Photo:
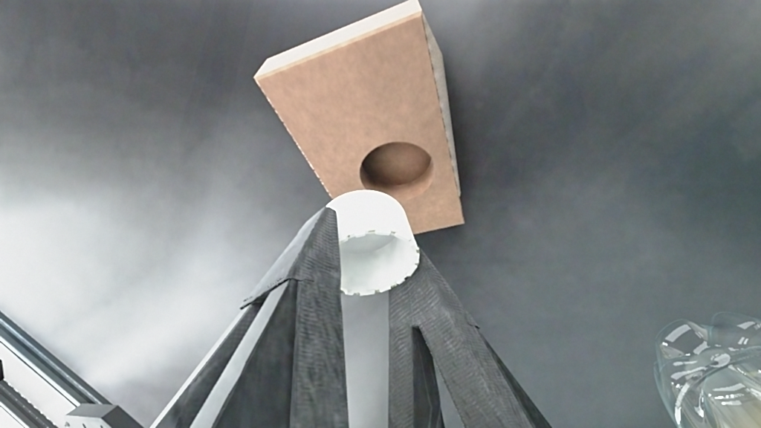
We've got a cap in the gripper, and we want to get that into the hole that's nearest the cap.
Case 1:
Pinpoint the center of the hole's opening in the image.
[397, 174]

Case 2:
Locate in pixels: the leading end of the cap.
[361, 223]

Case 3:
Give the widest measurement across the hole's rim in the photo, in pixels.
76

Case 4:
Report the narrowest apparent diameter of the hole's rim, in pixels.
59

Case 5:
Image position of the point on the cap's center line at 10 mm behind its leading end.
[365, 245]

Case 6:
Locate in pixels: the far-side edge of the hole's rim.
[395, 201]

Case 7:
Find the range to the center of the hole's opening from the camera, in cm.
12.1 cm

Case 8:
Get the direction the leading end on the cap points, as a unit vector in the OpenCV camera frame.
[-0.17, -0.68, 0.71]

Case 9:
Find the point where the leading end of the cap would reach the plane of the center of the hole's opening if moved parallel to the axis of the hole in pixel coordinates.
[364, 169]

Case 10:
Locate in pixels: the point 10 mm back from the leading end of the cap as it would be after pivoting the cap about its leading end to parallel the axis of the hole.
[360, 247]

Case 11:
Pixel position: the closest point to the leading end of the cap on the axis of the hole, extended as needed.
[400, 227]

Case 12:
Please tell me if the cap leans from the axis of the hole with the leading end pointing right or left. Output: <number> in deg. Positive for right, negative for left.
-10

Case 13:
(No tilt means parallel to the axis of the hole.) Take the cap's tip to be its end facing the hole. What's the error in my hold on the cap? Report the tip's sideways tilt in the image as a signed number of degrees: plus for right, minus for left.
-10°

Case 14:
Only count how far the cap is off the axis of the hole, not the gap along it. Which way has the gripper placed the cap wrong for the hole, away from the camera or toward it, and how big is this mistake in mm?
Toward the camera, 2.4 mm.

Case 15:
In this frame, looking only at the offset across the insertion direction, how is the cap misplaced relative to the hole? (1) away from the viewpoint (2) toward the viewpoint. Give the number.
2

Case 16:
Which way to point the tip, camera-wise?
Toward the camera.

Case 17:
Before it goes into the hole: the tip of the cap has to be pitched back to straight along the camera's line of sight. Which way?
Toward the lens
